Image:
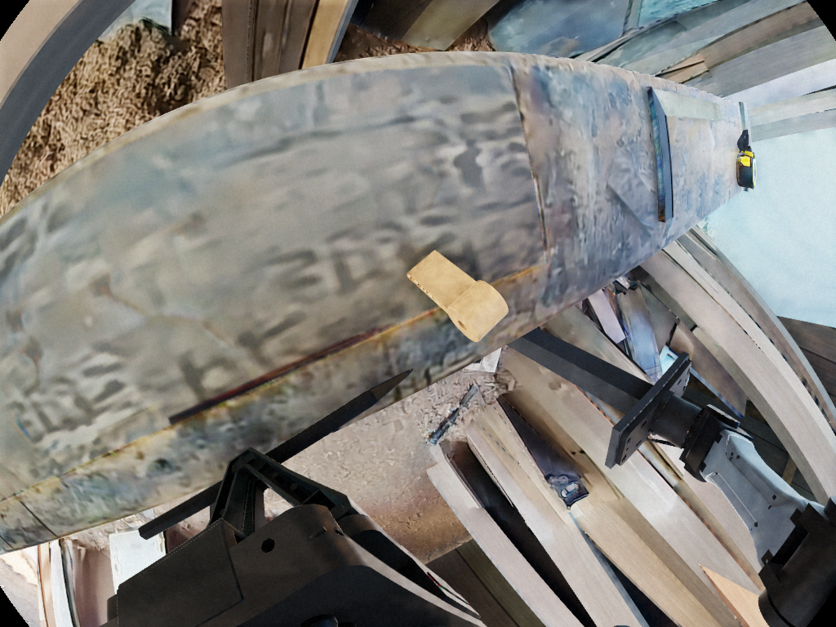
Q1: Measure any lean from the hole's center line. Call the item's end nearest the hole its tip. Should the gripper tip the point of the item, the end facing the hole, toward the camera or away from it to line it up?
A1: Toward the camera
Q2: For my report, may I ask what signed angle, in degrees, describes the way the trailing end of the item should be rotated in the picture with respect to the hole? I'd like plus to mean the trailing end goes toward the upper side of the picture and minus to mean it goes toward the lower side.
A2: -8°
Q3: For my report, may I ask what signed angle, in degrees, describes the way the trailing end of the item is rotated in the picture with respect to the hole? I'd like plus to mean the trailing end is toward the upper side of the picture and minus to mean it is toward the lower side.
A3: +8°
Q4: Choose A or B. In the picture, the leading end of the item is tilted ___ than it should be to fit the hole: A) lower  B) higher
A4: A
